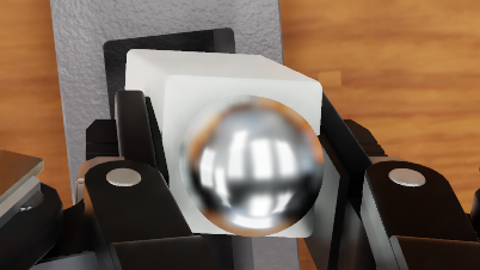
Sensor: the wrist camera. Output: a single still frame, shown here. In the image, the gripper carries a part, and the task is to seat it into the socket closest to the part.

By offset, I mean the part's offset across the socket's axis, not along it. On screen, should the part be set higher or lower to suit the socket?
higher

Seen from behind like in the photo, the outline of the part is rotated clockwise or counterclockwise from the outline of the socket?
clockwise

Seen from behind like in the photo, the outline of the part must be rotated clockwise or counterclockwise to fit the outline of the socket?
counterclockwise

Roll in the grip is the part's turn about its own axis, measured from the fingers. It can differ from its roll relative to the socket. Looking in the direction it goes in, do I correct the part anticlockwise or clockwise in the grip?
anticlockwise

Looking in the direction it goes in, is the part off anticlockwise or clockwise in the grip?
clockwise

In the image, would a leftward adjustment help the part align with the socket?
Yes

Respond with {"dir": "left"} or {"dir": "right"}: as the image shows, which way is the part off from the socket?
{"dir": "right"}

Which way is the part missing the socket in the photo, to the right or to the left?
It's missing it to the right.

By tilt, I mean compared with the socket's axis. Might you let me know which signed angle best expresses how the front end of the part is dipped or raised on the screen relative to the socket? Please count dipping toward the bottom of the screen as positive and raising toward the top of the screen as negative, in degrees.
+5°

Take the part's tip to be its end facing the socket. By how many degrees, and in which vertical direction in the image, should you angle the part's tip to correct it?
5° up
